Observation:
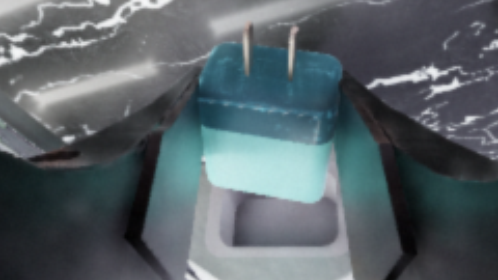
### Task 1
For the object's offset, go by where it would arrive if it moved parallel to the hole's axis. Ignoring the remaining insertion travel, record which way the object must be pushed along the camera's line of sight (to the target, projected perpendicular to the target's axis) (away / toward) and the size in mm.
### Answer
Toward, 2 mm
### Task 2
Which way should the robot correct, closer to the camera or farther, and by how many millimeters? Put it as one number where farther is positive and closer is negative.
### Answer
-2 mm
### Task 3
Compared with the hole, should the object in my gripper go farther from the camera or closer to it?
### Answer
It should go closer to the camera.
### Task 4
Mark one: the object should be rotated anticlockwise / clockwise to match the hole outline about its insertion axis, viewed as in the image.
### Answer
anticlockwise
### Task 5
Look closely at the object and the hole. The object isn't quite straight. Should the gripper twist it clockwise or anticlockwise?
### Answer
anticlockwise
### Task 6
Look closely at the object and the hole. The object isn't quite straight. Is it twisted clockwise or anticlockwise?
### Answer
clockwise
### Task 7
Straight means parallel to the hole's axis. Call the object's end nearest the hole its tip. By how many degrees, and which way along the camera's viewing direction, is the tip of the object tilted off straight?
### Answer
5° toward the camera
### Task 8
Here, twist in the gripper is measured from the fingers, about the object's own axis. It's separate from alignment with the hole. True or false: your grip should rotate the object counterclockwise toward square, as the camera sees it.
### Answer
True
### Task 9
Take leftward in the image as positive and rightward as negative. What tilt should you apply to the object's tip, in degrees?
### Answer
-10°
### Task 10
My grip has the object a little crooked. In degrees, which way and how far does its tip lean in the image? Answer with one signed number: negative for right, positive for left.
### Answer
10°
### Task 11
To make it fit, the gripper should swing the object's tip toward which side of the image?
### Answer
Right
